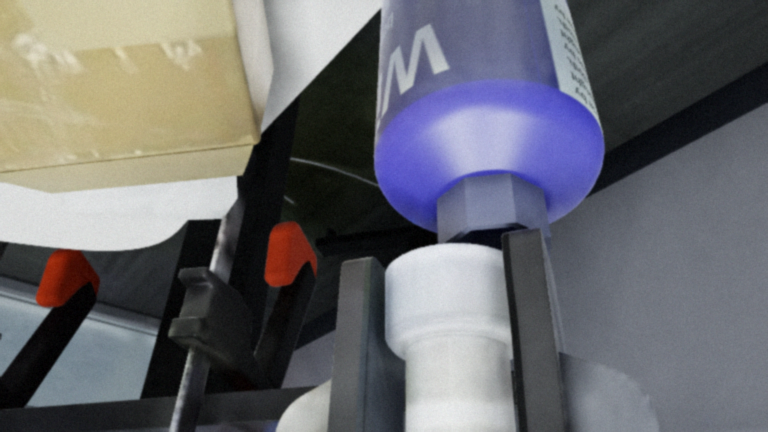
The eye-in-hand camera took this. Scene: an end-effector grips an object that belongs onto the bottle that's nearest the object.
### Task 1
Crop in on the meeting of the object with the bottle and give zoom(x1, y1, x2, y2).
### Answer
zoom(260, 62, 630, 432)
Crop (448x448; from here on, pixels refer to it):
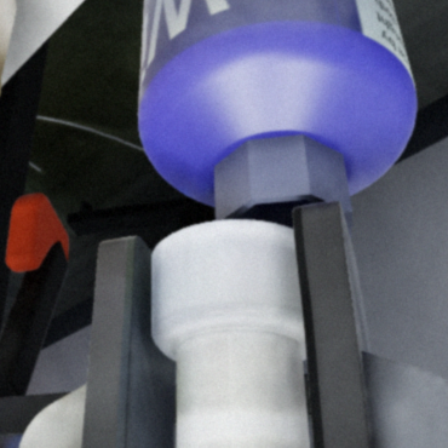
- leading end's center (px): (234, 260)
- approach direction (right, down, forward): [0.03, -0.82, 0.57]
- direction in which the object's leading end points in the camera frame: [0.03, -0.84, 0.54]
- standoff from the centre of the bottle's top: 2.3 mm
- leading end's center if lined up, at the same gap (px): (285, 245)
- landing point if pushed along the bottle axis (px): (234, 248)
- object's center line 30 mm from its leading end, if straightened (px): (242, 440)

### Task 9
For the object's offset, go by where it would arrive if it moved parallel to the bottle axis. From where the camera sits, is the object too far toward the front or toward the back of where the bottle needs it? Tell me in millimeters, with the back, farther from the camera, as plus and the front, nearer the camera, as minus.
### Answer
+4.3 mm

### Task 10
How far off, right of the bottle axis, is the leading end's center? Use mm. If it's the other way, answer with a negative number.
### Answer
-8.5

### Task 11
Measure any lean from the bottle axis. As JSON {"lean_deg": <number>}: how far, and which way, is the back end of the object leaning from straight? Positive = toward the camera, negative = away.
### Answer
{"lean_deg": -2}
